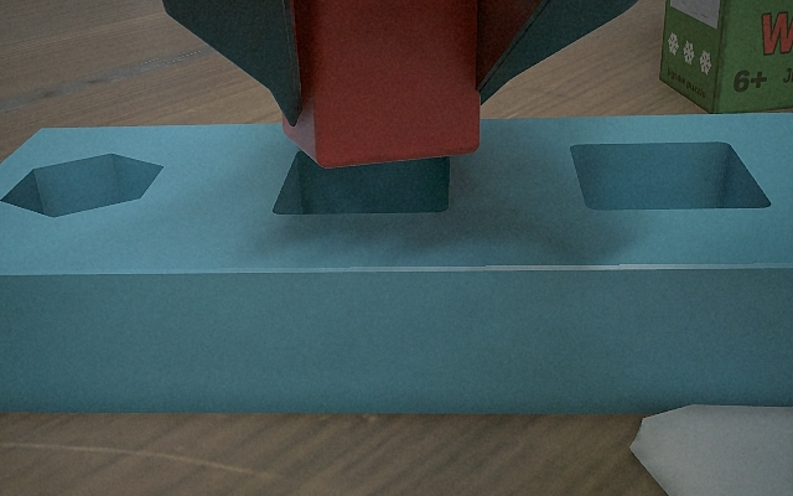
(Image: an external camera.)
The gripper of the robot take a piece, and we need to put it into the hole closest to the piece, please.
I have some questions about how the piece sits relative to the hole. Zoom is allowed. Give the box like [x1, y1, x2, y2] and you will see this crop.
[160, 0, 540, 380]
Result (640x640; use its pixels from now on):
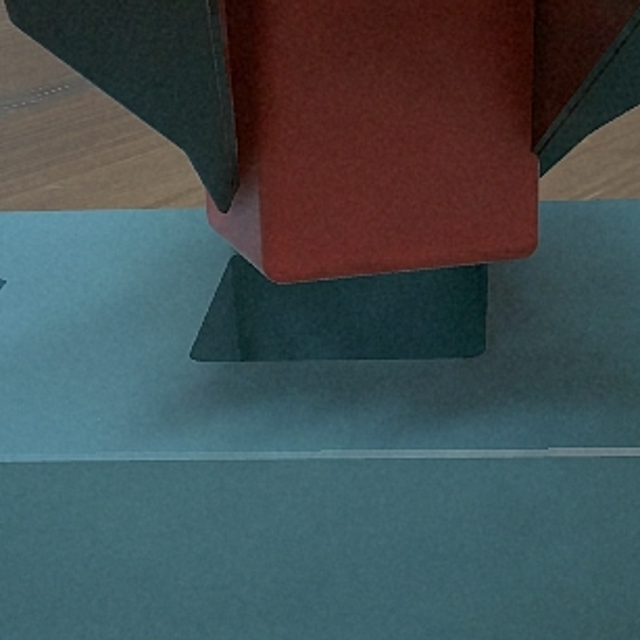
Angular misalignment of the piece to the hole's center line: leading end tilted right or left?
Left
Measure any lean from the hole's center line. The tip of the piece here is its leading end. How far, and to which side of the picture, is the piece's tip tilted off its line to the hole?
2° to the left
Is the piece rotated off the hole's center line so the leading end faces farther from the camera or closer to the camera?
Closer
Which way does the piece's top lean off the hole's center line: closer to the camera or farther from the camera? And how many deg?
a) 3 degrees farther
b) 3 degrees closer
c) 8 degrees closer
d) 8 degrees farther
d
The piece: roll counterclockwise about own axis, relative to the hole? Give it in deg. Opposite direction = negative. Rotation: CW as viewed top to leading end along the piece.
23
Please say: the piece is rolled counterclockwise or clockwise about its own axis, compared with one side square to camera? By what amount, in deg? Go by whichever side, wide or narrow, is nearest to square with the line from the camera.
Counterclockwise, 17 degrees
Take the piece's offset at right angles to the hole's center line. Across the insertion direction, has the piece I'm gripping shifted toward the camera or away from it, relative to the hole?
It has shifted away from the camera.
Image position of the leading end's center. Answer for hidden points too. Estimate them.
(365, 245)
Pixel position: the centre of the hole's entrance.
(348, 300)
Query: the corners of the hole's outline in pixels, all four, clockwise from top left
(232, 252), (489, 247), (485, 358), (185, 362)
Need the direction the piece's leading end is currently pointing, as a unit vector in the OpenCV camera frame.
[0.02, 0.95, 0.32]
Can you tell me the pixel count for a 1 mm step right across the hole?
6.6
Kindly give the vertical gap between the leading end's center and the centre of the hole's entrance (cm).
0.6 cm
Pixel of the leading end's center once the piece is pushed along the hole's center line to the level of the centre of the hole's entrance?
(368, 284)
